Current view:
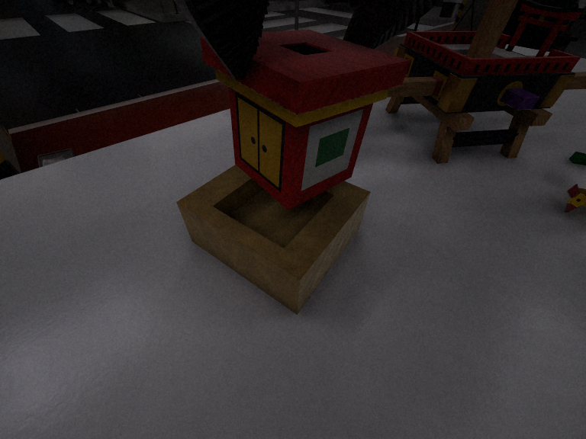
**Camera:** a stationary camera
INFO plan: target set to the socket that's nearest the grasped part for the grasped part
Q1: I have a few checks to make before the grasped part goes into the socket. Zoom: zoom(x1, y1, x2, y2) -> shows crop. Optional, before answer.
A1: zoom(170, 0, 470, 300)
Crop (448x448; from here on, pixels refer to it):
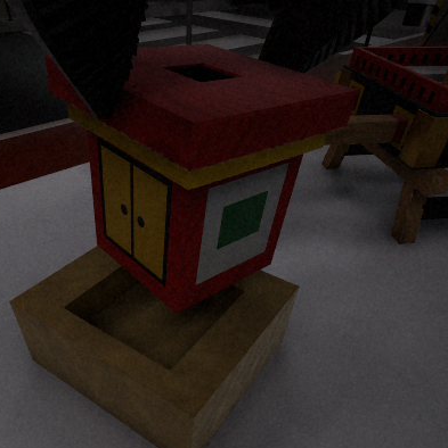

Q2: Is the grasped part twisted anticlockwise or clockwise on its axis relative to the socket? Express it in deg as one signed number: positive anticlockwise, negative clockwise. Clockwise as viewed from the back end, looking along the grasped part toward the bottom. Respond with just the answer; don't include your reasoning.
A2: -14

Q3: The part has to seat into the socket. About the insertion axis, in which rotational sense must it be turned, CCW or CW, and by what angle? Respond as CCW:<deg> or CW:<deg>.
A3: CCW:14
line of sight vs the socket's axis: 48°
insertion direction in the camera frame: [-0.03, 0.70, 0.72]
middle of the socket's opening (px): (156, 299)
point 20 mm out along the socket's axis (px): (155, 261)
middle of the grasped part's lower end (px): (183, 255)
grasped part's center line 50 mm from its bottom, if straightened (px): (187, 133)
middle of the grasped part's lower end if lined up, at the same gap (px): (156, 274)
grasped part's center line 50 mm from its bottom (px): (196, 133)

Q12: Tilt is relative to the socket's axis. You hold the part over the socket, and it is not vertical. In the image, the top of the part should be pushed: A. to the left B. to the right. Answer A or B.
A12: A

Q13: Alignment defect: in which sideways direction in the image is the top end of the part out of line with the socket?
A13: Right
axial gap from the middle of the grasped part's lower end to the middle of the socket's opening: 13.4 mm
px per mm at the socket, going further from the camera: 1.5

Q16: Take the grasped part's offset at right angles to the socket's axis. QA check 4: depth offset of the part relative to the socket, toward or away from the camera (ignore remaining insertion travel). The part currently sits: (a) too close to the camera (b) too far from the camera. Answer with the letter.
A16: b

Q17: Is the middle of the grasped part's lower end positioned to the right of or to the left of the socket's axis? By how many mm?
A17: right, 11.7 mm

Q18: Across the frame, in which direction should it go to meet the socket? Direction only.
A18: left
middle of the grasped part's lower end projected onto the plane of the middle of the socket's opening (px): (183, 279)
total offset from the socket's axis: 18.0 mm
